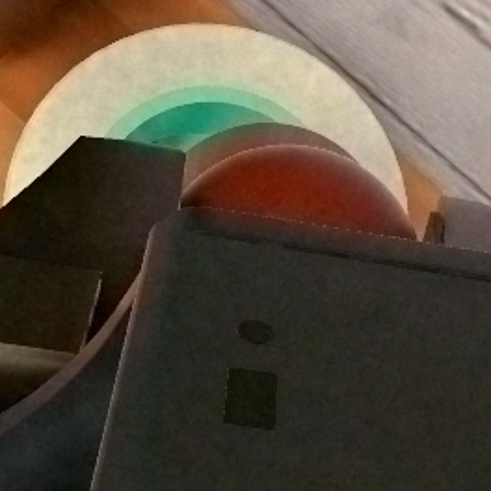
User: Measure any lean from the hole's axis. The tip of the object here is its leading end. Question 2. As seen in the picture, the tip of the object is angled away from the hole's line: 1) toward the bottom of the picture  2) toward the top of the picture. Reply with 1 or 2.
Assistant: 2

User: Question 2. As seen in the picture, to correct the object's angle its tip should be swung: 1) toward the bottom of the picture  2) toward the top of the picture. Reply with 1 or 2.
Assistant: 1

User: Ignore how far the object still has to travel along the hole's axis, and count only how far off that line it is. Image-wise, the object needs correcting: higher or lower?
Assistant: Higher

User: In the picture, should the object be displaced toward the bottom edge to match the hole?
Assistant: No

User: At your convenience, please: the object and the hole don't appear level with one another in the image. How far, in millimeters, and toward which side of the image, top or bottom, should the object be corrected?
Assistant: Toward the top, 8.9 mm

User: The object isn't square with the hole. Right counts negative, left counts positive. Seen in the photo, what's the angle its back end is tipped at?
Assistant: 8°

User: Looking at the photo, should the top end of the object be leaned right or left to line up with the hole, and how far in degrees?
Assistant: Right, 8°

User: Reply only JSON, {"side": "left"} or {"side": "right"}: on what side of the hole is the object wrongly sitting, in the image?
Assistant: {"side": "right"}

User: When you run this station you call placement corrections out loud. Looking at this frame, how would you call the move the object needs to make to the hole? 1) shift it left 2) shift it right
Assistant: 1
